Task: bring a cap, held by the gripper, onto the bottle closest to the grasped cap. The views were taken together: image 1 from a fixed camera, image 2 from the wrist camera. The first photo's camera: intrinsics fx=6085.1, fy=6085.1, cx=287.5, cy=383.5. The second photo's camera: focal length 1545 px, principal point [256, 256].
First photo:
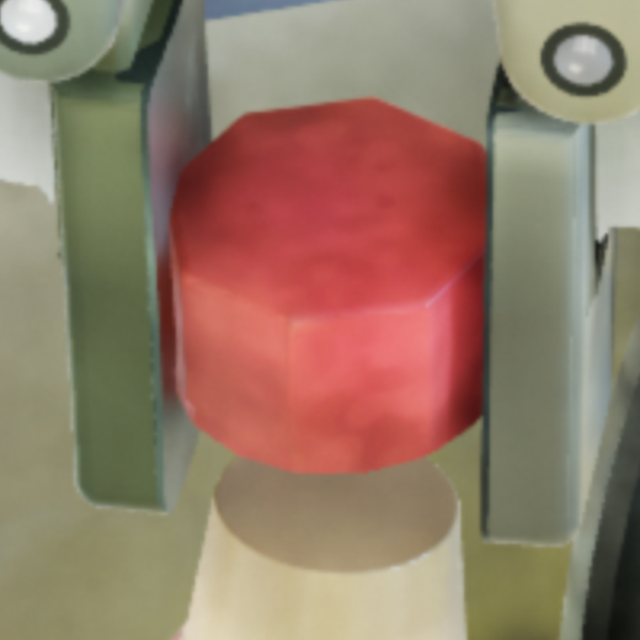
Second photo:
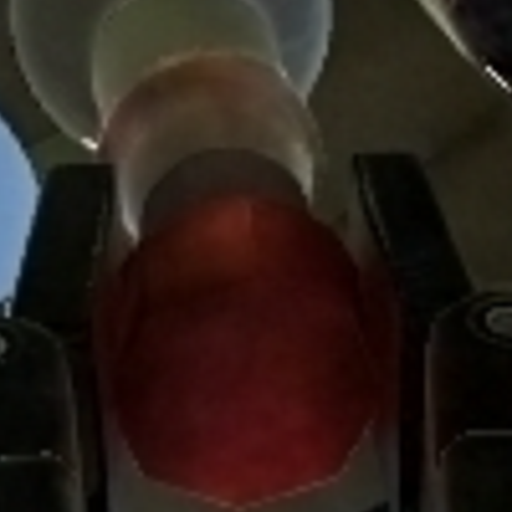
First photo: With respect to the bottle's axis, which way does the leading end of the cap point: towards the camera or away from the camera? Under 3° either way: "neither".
Away

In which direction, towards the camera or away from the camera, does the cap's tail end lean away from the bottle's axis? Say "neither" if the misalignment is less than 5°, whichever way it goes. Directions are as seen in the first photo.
Towards

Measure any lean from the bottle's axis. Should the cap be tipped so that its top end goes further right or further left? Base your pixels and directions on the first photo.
right

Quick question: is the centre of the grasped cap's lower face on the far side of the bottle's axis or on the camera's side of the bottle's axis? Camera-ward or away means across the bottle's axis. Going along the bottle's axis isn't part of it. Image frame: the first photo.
Camera's side

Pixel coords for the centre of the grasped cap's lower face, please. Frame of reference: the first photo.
[338, 359]

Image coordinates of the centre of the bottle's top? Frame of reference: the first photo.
[337, 499]

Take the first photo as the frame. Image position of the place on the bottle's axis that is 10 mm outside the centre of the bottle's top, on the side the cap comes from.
[344, 388]

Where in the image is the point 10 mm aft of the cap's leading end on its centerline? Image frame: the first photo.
[335, 253]

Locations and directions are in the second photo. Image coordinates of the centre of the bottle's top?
[226, 230]

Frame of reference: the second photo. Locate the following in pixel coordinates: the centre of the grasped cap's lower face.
[237, 309]

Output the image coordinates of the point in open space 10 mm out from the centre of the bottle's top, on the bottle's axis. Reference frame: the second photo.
[236, 269]

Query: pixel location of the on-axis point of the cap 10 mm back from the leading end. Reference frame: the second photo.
[242, 369]

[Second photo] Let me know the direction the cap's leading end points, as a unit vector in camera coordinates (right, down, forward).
[-0.05, -0.51, 0.86]

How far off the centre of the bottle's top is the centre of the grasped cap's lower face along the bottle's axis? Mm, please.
14 mm

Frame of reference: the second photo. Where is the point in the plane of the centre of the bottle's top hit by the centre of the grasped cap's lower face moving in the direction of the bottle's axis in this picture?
[224, 252]

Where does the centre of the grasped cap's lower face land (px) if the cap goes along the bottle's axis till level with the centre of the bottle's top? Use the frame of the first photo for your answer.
[327, 517]

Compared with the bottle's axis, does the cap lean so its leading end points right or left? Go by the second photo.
Right
